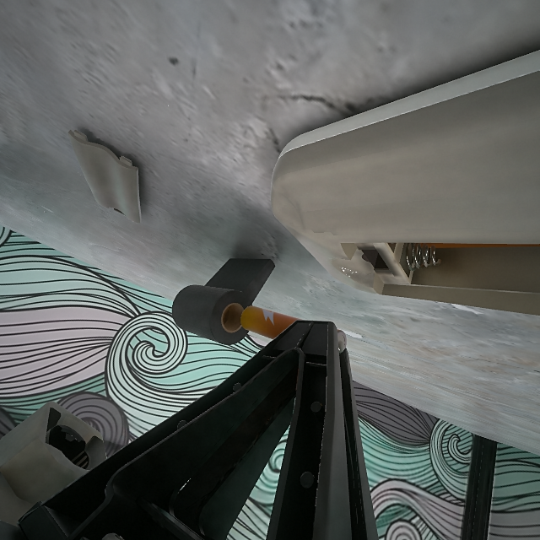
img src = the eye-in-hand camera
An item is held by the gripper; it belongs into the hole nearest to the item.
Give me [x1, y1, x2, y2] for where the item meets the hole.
[210, 270, 310, 370]
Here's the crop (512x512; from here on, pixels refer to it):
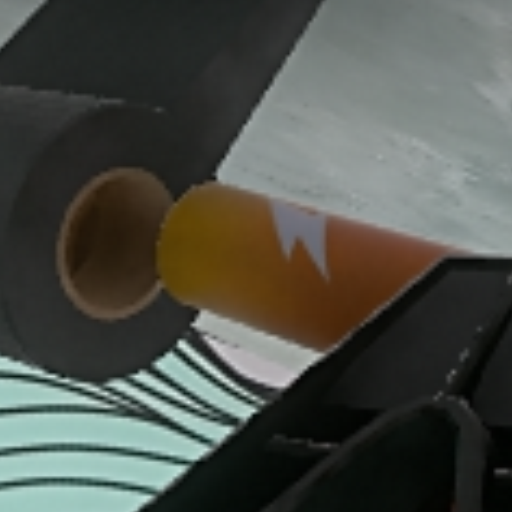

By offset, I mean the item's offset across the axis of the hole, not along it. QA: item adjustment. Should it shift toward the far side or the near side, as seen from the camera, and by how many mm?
Near side, 3 mm

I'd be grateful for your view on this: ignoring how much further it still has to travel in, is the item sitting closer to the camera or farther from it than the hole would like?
farther

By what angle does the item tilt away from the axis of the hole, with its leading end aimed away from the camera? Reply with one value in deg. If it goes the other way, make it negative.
-2

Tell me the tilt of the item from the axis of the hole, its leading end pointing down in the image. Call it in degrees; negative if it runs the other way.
-3

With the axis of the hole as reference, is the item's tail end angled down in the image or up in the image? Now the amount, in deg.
Down, 3°

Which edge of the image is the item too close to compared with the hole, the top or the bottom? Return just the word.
top

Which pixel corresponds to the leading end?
[199, 241]

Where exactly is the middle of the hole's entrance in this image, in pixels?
[120, 243]

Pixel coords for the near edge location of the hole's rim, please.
[67, 231]

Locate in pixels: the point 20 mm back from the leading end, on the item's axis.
[382, 300]

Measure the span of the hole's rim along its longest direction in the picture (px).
136 px

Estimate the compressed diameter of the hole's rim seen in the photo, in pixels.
103 px

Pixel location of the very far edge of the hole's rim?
[169, 254]

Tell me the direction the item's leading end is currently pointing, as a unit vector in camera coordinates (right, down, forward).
[-0.72, -0.10, 0.69]

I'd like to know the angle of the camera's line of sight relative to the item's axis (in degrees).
44°

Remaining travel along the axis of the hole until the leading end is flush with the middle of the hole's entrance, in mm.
6 mm

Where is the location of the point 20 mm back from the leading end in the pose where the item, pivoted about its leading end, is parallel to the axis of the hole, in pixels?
[381, 283]

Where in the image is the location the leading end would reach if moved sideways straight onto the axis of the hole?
[168, 254]

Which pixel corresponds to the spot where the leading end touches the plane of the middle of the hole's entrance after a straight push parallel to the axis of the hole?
[151, 230]
